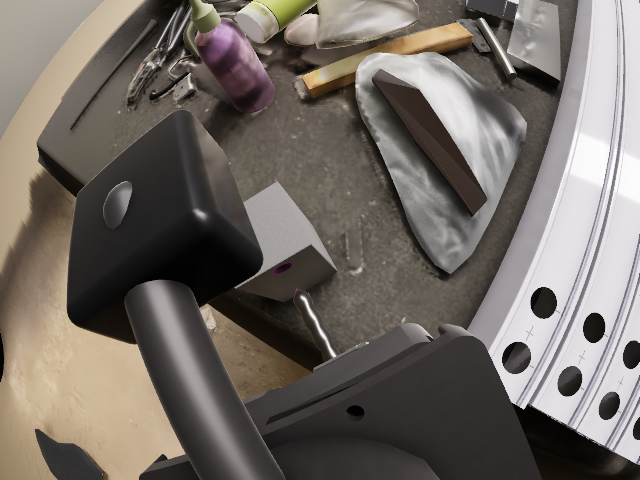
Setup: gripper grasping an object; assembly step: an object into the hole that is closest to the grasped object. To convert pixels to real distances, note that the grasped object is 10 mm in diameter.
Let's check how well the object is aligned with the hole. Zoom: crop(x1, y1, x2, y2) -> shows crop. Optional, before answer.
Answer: crop(240, 240, 340, 340)
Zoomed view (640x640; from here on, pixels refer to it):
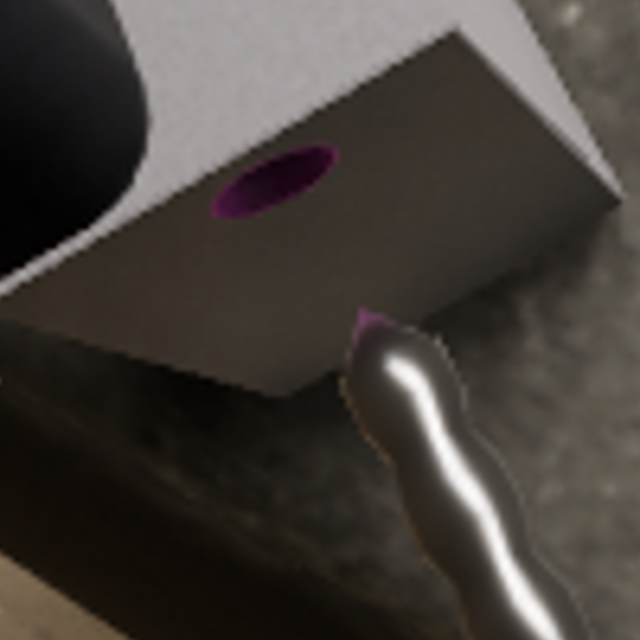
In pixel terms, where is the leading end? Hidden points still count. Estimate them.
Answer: (360, 308)
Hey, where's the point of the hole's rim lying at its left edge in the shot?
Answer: (215, 212)
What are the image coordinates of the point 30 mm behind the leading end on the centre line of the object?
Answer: (517, 611)
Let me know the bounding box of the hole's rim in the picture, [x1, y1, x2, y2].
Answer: [215, 147, 333, 216]
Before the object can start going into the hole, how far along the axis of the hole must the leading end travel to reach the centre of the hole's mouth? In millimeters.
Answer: 13.9 mm
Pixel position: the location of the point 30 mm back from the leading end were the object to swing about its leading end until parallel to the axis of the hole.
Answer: (517, 612)
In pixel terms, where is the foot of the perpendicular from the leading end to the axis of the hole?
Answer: (341, 317)
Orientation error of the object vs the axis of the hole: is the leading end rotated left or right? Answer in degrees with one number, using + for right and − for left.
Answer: 0
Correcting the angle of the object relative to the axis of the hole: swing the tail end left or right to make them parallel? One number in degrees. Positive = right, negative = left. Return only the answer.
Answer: 0
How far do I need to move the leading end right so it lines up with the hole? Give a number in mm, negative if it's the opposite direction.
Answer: -1.9
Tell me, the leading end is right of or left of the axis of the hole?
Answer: Right
